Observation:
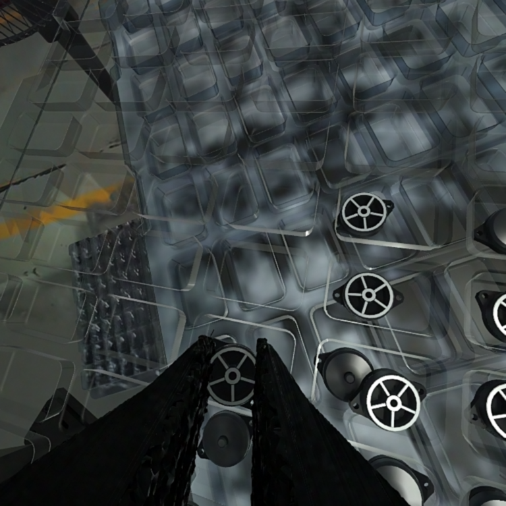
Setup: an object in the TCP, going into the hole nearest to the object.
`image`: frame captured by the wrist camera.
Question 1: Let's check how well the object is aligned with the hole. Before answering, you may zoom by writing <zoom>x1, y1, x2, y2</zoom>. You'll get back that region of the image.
<zoom>160, 230, 380, 450</zoom>
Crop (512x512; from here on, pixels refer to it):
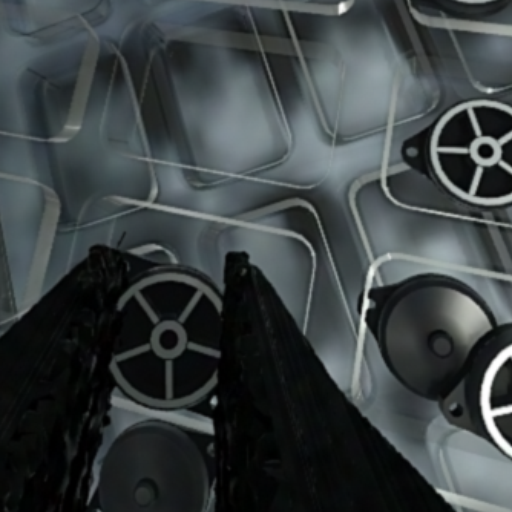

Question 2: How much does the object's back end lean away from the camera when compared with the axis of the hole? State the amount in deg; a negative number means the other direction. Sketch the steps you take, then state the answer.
Leading end at (169, 330)
10 mm back along its center line: (168, 344)
If it were straight, that would be at (148, 339)
The difference has a component of 17.6 px closer to the camera
At about 7.29 px/mm, that's 17.6 / 7.29 = 2.4 mm
Its back end leans asin(2.4 / 10) = 14° that way, so its leading end points farther from the camera
=> -14

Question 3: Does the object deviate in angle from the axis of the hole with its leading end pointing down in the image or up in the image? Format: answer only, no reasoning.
Up

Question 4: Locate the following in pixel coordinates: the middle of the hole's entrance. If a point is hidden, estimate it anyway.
(184, 290)

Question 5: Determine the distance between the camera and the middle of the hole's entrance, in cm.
12.1 cm

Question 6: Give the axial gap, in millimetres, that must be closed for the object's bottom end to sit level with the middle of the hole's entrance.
13.6 mm

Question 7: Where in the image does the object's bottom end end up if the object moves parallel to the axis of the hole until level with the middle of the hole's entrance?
(192, 321)

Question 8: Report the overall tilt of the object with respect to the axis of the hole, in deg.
16 degrees
